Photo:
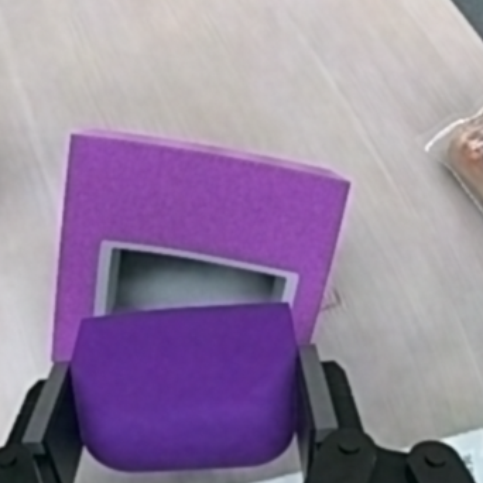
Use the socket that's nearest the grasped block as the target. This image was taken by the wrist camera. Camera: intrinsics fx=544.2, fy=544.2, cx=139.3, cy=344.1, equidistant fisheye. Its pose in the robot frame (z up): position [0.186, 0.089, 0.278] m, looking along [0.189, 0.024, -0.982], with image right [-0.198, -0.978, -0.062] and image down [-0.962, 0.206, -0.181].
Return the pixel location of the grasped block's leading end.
[188, 343]
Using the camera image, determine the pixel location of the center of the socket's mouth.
[193, 302]
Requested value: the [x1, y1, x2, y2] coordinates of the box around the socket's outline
[102, 245, 288, 357]
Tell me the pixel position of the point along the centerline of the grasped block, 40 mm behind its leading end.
[186, 452]
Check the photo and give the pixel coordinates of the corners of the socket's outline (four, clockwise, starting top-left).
[112, 245], [288, 276], [267, 357], [102, 328]
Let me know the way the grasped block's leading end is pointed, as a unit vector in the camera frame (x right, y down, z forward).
[0.07, -0.71, 0.70]
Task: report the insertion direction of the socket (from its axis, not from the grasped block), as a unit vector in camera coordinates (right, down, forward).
[0.13, -0.42, 0.90]
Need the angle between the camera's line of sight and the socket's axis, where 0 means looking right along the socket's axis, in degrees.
21 deg
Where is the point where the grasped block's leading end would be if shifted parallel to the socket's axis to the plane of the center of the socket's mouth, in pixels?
[193, 301]
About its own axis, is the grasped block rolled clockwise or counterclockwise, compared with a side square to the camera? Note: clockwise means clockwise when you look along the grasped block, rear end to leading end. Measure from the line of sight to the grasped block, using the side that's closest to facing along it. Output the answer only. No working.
Counterclockwise
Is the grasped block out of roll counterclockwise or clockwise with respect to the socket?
Counterclockwise
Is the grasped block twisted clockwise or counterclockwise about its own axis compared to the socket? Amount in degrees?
Counterclockwise, 15 deg
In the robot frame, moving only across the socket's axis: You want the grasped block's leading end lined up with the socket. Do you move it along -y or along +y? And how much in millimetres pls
0 mm
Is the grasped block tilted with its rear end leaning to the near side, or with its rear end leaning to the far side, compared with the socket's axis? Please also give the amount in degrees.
Far side, 20 deg
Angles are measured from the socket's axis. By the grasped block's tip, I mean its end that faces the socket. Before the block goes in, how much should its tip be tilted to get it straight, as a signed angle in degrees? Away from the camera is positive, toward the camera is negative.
+20°
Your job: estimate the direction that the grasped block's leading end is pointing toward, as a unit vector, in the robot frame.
[0.80, -0.20, -0.56]
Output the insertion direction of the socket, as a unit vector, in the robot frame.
[0.55, -0.19, -0.81]
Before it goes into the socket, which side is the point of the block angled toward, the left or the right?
It's angled toward the left.
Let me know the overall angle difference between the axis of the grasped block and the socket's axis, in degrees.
21 deg
